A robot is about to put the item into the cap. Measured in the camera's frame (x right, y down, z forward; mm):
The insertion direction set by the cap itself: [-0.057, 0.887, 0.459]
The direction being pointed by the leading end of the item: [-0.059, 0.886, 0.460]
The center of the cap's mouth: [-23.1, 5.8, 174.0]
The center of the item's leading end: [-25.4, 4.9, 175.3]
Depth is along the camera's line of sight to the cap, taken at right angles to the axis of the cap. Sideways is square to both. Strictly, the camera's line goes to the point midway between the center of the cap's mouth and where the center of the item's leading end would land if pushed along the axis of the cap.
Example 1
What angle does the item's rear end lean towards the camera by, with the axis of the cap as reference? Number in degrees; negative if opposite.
0
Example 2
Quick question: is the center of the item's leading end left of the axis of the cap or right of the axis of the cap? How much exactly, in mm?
2 mm left
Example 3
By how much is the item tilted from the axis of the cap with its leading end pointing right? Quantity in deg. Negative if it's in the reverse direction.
0
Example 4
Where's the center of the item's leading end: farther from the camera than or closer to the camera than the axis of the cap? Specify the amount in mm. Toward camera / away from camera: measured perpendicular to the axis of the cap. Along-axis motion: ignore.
2 mm farther
